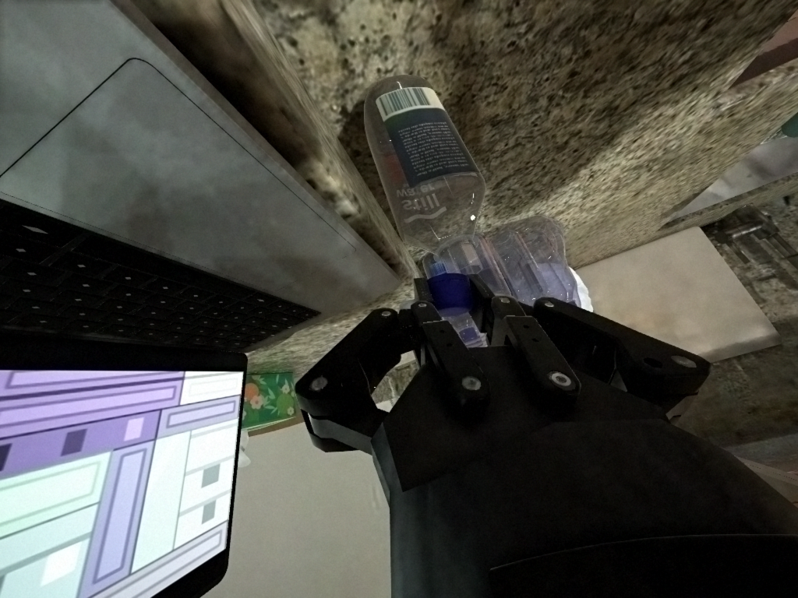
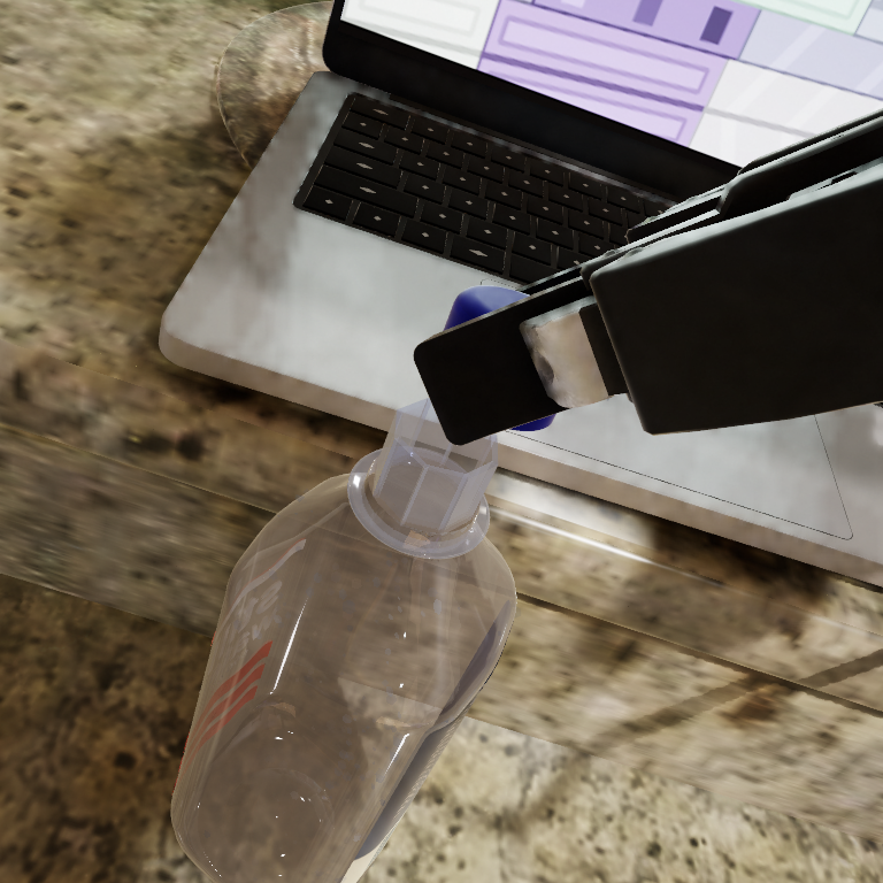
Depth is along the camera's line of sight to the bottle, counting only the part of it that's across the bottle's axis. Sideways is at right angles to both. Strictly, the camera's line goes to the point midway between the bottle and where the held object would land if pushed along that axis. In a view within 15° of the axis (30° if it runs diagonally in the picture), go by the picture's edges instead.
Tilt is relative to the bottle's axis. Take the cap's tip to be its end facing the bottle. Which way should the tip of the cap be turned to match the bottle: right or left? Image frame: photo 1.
Left

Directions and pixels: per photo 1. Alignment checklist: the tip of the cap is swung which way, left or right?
right

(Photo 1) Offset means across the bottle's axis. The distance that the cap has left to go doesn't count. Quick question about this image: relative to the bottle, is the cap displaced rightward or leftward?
It's displaced leftward.

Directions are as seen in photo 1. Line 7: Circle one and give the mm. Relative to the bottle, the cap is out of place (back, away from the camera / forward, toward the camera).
Forward, toward the camera, 8 mm

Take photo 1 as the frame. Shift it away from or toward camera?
Away
